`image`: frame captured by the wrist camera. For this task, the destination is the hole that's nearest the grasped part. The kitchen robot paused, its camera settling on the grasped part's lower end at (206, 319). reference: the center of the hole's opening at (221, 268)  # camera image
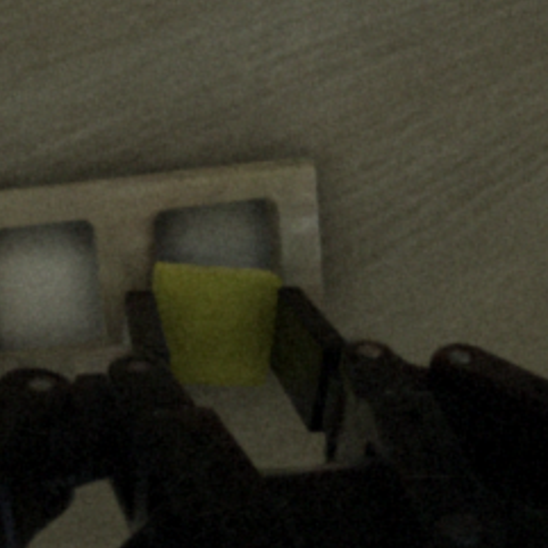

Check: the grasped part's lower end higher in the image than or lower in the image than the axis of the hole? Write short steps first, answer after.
Leading end at (206, 319), hole at (221, 268)
Gap along the axis ≈ 5.5 mm
Pushed straight in, it lands at (201, 314)
Its miss has a component of 44.9 px down in the image
Scale that way ≈ 3.59 px/mm
Offset = 44.9 / 3.59 = 12.5 mm
Answer: Lower

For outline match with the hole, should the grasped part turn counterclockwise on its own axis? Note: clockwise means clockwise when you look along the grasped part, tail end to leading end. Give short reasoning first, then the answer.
Across its leading end, its midline runs from (147, 315) to (263, 322)
Matched to the hole, that would run from (147, 326) to (263, 311)
So it's rolled about 11° clockwise
Answer: Yes

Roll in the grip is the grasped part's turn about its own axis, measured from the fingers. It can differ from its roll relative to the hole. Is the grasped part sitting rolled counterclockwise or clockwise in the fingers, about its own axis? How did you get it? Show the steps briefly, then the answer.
Across its leading end, its midline runs from (147, 315) to (263, 322)
Square in the fingers, that would run from (147, 321) to (263, 316)
So it's rolled about 6° clockwise
Answer: Clockwise

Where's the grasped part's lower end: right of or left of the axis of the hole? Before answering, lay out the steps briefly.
Leading end at (206, 319), hole at (221, 268)
Gap along the axis ≈ 5.5 mm
Pushed straight in, it lands at (201, 314)
Its miss has a component of 19.0 px left
Scale that way ≈ 3.53 px/mm
Offset = 19.0 / 3.53 = 5.4 mm
Answer: Left

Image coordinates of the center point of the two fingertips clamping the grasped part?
(209, 321)

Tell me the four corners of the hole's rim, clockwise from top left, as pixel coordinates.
(151, 210), (277, 195), (285, 322), (163, 341)

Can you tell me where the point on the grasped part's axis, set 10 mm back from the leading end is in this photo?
(214, 331)

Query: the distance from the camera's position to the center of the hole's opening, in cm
18.1 cm

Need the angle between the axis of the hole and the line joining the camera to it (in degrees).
19°
